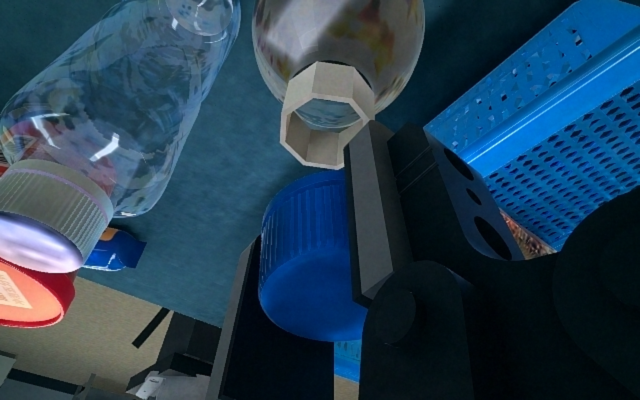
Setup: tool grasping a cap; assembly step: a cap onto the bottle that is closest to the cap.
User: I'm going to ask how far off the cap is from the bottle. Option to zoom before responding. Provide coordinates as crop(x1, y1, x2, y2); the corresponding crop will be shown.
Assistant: crop(190, 60, 530, 400)
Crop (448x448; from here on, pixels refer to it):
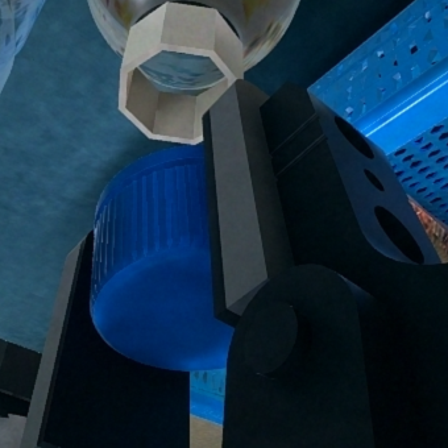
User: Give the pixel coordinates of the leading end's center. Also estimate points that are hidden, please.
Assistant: [194, 220]
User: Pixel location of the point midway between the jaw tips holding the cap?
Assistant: [195, 228]
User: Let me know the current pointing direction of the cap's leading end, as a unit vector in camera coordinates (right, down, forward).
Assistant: [-0.03, -0.67, 0.74]
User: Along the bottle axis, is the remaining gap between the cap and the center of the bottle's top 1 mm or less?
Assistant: no
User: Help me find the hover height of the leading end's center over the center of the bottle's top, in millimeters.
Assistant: 30.3 mm
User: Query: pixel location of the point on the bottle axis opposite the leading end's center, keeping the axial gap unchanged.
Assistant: [165, 218]
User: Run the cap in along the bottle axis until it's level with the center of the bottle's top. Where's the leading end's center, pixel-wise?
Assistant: [202, 99]
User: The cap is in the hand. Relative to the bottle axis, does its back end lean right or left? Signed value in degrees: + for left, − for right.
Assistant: -6.4
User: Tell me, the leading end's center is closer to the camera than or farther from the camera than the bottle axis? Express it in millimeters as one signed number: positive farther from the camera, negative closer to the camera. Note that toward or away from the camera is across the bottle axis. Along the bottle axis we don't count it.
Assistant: -0.2
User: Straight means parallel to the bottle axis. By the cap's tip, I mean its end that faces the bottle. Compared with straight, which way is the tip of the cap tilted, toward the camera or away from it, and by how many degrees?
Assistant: Away from the camera, 5.5°
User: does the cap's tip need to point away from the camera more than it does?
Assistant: no
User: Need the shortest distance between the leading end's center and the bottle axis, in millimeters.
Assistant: 4.5 mm
